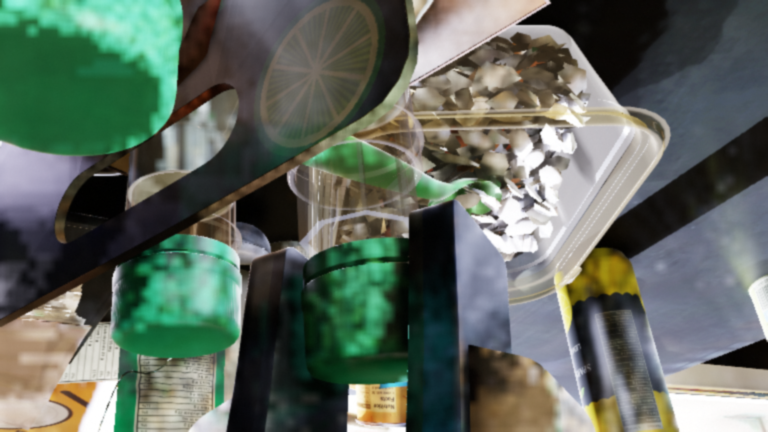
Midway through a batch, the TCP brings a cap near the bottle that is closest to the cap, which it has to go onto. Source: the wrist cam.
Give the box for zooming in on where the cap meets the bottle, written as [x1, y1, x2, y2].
[210, 132, 510, 432]
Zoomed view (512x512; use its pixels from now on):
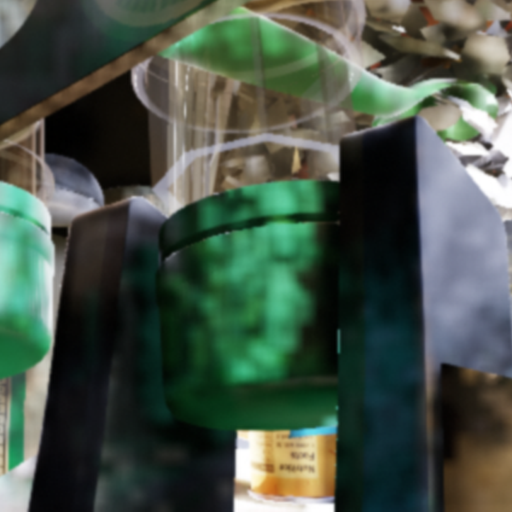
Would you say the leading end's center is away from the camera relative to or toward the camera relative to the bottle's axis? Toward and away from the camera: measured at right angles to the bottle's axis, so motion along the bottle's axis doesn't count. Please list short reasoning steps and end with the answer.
Leading end at (286, 227), bottle at (257, 186)
Gap along the axis ≈ 4.0 mm
Pushed straight on, it lands at (282, 191)
Its miss has a component of 7.8 px away from the camera
Scale that way ≈ 4.53 px/mm
Offset = 7.8 / 4.53 = 1.7 mm
=> Away
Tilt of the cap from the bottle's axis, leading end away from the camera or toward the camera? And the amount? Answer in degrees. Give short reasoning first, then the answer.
If it were straight, the cap would be seen about 65° from end-on
It's seen about 70° from end-on
Its tail end leans 70 - 65 = 5° away from the camera, so its leading end points toward the camera
=> 5° toward
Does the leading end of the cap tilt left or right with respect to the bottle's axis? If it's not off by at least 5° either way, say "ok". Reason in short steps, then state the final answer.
Leading end at (286, 227)
10 mm back along its center line: (294, 326)
If it were straight, that would be at (296, 323)
The difference has a component of 1.7 px left
At about 10.54 px/mm, that's 1.7 / 10.54 = 0.2 mm
Its tail end leans asin(0.2 / 10) = 1° that way, so its leading end points right
=> ok
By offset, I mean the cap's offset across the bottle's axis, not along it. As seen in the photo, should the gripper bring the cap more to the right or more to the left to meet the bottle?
It should bring it more to the left.
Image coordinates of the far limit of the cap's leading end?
(289, 267)
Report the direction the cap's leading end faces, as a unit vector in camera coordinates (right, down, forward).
[-0.08, -0.91, 0.40]
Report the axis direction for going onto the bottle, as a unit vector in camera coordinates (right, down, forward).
[-0.10, -0.87, 0.48]
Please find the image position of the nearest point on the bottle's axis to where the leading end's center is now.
(260, 222)
